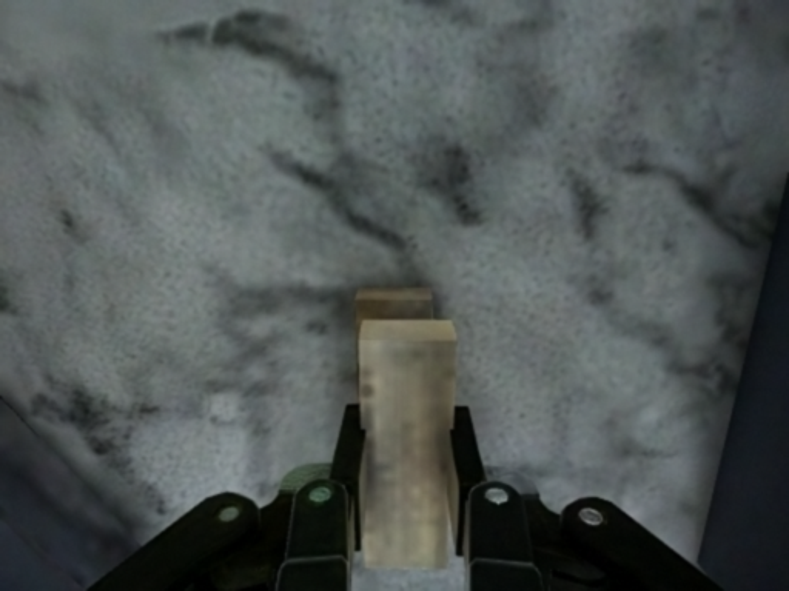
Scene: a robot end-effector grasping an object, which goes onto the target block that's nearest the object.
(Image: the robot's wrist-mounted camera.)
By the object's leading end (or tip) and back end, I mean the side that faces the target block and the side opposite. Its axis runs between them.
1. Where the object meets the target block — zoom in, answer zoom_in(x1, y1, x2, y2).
zoom_in(180, 180, 590, 590)
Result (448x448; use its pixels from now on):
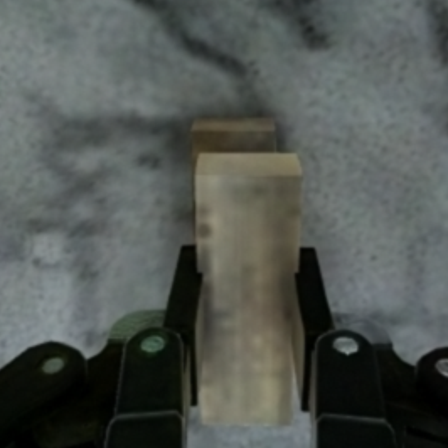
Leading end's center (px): [246, 278]
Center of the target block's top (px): [234, 246]
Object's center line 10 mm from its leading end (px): [247, 300]
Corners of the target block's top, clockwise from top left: [188, 130], [277, 129], [275, 349], [197, 350]
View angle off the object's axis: 34°
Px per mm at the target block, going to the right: 3.2
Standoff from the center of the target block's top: 19.6 mm
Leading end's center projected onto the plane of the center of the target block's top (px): [246, 244]
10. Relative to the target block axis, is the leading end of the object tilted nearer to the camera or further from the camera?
Nearer
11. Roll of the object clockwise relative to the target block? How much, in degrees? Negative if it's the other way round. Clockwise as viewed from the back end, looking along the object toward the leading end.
1
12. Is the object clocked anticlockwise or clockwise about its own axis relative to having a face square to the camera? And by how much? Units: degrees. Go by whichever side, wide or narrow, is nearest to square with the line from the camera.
1° clockwise
